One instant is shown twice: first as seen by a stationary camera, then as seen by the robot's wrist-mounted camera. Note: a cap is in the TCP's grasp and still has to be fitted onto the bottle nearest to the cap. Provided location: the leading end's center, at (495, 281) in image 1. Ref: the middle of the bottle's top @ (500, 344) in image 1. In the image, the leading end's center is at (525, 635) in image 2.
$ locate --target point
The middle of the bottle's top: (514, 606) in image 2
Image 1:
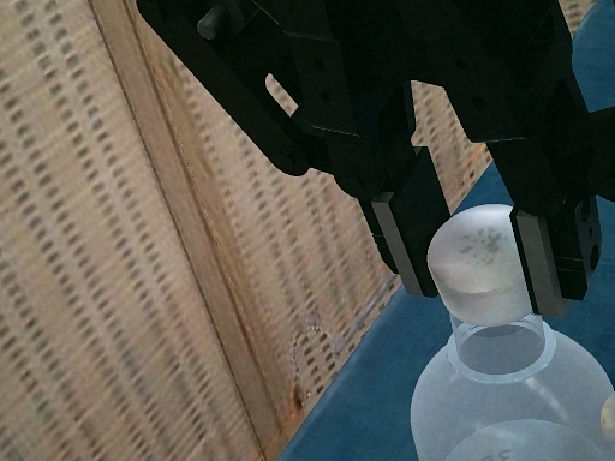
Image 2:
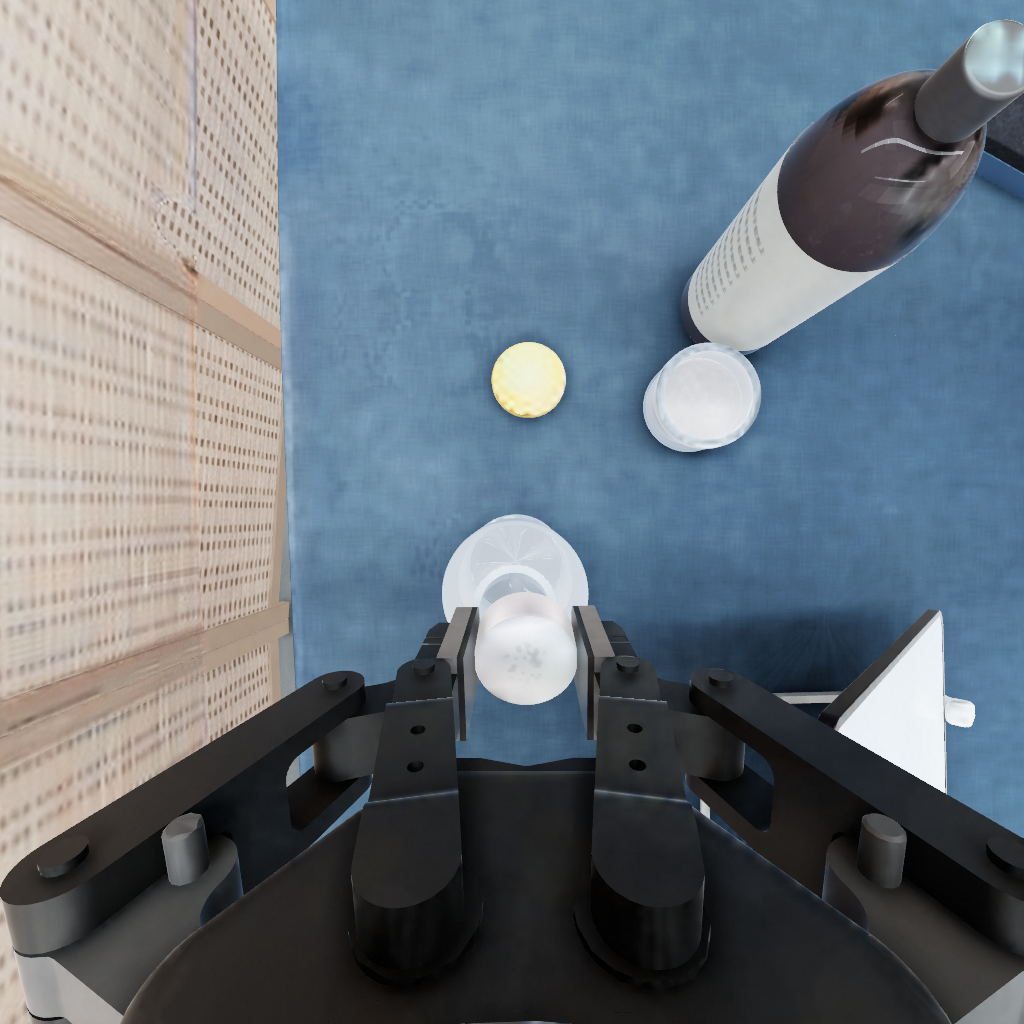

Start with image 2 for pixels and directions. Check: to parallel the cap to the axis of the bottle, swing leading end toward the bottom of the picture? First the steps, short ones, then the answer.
Leading end at (525, 635)
10 mm back along its center line: (525, 652)
If it were straight, that would be at (525, 644)
The difference has a component of 8.7 px toward the bottom of the picture
At about 3.36 px/mm, that's 8.7 / 3.36 = 2.6 mm
Its tail end leans asin(2.6 / 10) = 15° that way, so its leading end points toward the top of the picture
Final answer: yes

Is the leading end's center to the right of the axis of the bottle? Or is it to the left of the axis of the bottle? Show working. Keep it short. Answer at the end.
Leading end at (525, 635), bottle at (514, 606)
Gap along the axis ≈ 26.4 mm
Pushed straight on, it lands at (524, 616)
Its miss has a component of 9.7 px right
Scale that way ≈ 2.72 px/mm
Offset = 9.7 / 2.72 = 3.6 mm
Final answer: right

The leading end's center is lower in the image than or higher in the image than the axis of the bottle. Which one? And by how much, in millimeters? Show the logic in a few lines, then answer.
Leading end at (525, 635), bottle at (514, 606)
Gap along the axis ≈ 26.4 mm
Pushed straight on, it lands at (524, 616)
Its miss has a component of 9.3 px toward the bottom of the picture
Scale that way ≈ 2.71 px/mm
Offset = 9.3 / 2.71 = 3.4 mm
Final answer: 3.4 mm lower
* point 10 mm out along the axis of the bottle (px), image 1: (495, 317)
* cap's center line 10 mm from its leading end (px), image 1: (487, 257)
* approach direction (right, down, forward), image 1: [0.24, 0.82, 0.53]
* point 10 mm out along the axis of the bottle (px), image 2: (514, 612)
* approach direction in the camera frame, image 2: [0.01, -0.02, 1.00]
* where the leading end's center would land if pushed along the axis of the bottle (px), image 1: (507, 354)

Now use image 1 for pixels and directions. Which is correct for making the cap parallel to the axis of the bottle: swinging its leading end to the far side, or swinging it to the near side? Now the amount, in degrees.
13° to the near side
